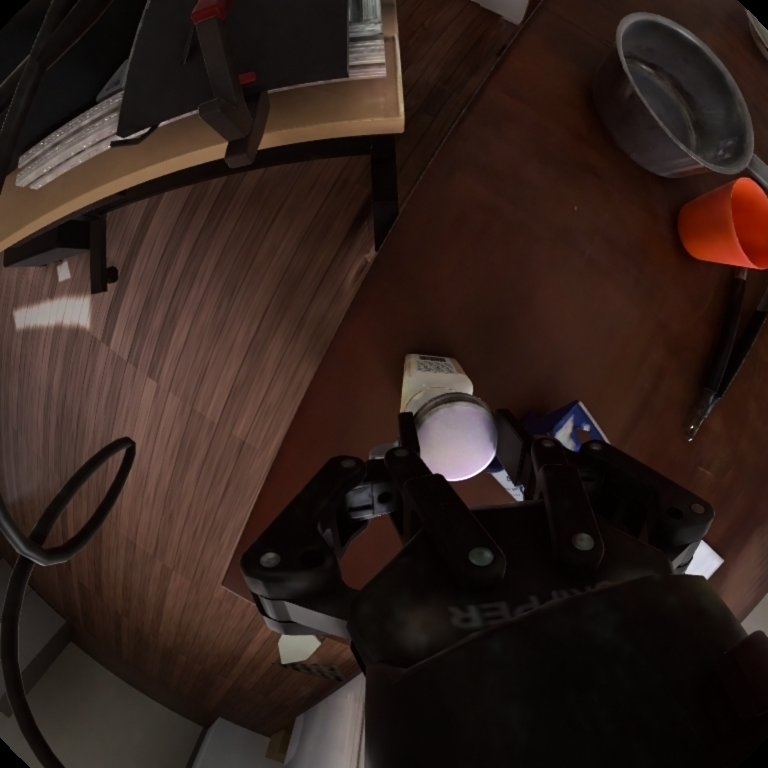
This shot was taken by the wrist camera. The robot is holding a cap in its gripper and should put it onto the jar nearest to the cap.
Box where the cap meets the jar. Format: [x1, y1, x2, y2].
[370, 320, 550, 500]
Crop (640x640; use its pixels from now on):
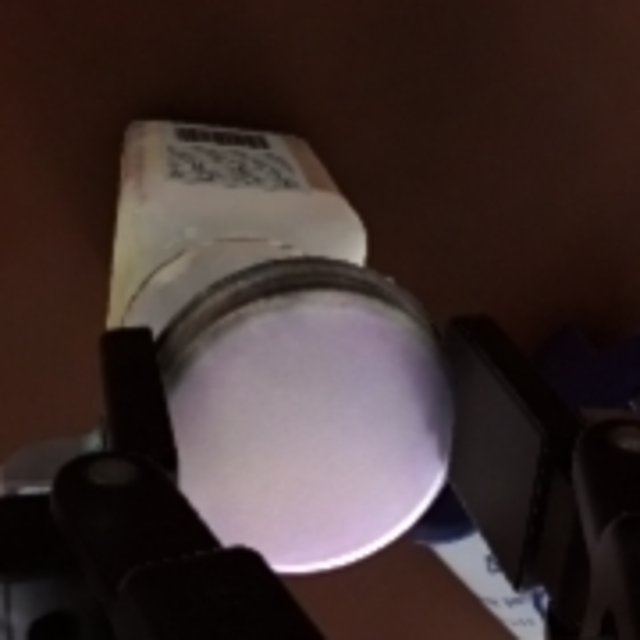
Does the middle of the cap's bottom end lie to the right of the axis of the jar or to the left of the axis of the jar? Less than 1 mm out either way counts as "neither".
Right
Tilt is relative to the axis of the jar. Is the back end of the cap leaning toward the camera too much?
No
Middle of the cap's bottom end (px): (293, 405)
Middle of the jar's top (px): (244, 378)
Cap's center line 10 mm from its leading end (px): (307, 440)
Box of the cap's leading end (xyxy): [133, 255, 448, 539]
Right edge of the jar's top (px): (368, 344)
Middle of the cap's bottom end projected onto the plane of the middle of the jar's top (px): (281, 364)
